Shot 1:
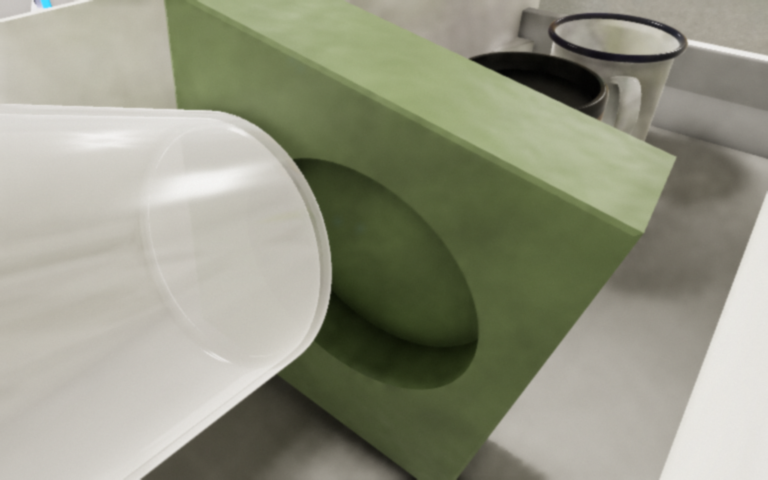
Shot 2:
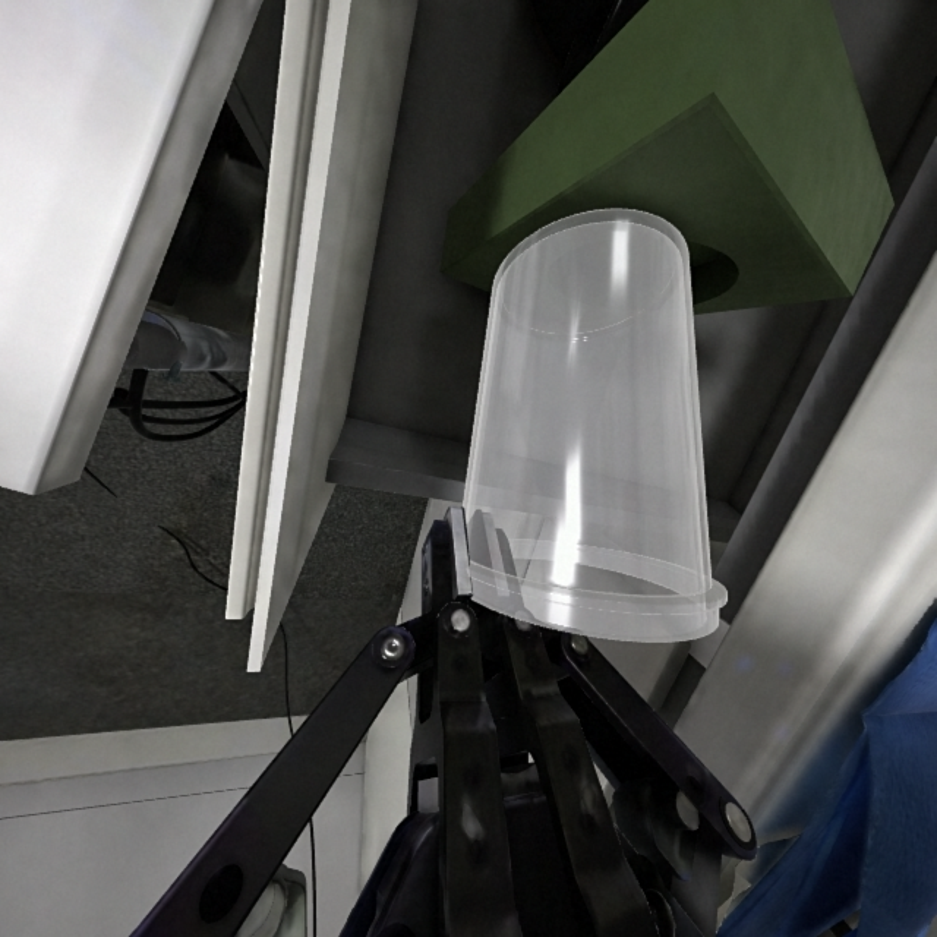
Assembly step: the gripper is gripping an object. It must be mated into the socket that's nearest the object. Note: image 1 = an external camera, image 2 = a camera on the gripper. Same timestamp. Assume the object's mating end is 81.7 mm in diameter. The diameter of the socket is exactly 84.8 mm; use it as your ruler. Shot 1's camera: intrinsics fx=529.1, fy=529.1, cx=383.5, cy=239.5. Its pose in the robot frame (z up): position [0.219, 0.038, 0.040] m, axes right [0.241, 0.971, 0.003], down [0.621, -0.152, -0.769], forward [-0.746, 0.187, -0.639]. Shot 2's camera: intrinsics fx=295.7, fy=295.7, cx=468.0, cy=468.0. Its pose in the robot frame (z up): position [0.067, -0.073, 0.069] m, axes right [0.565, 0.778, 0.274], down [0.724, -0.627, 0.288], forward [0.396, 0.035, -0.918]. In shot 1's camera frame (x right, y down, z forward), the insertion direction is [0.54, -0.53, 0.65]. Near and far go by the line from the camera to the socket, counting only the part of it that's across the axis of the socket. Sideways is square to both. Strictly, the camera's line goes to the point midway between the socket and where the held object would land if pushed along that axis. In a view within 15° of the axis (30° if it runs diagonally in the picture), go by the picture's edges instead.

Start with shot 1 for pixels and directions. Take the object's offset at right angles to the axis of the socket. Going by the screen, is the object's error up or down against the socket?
The error is up on the screen.
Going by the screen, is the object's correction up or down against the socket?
The correction is down on the screen.
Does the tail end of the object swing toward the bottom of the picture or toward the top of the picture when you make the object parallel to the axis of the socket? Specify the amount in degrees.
Down, 12 degrees
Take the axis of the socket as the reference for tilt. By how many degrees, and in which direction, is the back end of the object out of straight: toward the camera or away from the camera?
16°, toward the camera
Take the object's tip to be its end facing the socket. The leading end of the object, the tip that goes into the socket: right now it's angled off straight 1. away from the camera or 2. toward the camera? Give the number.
1
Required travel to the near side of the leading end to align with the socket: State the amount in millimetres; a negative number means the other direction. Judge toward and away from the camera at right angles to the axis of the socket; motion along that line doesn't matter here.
13.7
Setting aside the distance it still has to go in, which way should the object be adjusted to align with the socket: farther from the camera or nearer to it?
Nearer
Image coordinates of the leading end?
(227, 245)
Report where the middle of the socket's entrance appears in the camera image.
(350, 285)
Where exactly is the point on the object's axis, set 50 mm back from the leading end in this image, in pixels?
(58, 301)
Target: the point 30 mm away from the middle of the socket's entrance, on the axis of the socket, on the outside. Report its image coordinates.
(285, 350)
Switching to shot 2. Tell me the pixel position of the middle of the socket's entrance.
(631, 282)
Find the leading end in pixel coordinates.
(579, 290)
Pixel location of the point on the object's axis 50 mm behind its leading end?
(575, 397)
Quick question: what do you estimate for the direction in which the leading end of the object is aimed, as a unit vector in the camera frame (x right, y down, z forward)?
[0.07, -0.99, 0.08]
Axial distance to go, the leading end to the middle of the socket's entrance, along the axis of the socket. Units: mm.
15.0 mm
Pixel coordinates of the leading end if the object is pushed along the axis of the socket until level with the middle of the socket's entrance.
(589, 252)
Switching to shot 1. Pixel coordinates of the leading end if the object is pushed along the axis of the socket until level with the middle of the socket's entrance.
(261, 220)
